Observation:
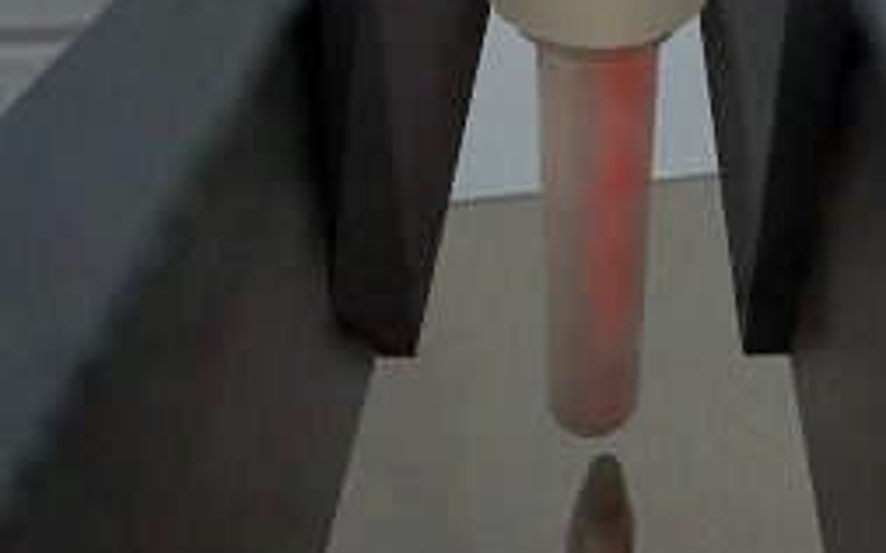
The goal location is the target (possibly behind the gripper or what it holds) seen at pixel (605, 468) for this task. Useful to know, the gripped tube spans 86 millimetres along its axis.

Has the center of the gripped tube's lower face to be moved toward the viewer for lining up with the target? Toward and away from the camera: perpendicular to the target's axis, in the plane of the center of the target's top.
Yes
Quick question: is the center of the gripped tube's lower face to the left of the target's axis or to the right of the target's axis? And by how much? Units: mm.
Left, 2.1 mm
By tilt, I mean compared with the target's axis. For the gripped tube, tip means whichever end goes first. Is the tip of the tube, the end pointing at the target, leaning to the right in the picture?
Yes
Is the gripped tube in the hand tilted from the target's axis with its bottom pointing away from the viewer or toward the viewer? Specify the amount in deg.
Away, 3°
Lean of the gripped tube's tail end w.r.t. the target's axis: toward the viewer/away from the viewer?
Toward
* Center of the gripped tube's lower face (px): (593, 392)
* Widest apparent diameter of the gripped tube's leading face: 94 px
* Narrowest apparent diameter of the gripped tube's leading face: 85 px
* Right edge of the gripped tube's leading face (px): (640, 392)
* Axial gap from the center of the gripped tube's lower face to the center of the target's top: 1.7 mm
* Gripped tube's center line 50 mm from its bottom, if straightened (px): (612, 86)
